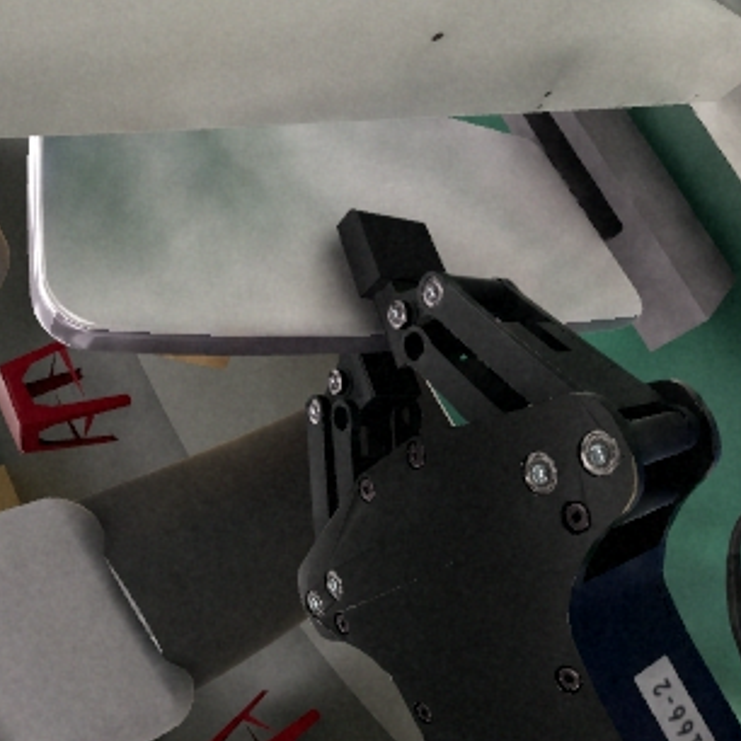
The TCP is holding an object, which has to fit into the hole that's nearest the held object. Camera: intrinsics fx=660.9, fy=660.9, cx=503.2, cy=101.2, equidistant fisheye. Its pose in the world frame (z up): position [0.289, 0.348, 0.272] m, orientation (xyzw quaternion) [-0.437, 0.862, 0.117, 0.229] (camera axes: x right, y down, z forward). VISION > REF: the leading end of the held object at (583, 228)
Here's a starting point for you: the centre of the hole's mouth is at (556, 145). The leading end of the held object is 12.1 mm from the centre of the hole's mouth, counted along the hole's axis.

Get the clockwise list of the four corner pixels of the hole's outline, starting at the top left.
(492, 67), (510, 52), (625, 229), (605, 243)
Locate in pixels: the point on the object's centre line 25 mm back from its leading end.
(538, 223)
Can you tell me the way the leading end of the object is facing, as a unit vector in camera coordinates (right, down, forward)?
[0.65, 0.21, 0.73]
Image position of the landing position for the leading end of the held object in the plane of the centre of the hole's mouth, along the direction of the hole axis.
(596, 222)
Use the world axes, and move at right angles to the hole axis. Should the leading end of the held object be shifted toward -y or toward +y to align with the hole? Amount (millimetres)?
-y, 3.2 mm
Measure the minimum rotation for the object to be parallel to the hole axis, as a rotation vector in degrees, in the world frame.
[2, -17, 0]
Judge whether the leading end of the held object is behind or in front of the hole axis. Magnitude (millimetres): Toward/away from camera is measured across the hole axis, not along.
In front, 7.0 mm
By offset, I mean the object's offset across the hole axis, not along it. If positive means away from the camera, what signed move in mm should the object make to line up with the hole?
+7.0 mm
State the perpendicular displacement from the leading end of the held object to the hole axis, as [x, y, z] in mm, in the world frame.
[31.2, -3.2, 0.0]
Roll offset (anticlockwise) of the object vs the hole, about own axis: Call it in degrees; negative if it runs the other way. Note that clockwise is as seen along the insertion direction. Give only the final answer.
+8.7
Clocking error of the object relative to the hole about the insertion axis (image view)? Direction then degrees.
CCW 8.7 deg
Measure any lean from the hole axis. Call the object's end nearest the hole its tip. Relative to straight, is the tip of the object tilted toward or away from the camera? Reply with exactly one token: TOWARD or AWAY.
TOWARD
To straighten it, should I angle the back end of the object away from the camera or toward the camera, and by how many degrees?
Toward the camera, 7.5 degrees
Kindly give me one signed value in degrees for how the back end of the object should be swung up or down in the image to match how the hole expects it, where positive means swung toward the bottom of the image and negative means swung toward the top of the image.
+15.1°
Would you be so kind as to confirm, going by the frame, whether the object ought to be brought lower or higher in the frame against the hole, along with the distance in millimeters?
Higher, 30.6 mm
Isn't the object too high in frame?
No
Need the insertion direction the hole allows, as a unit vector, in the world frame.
[0.00, 0.00, -1.00]
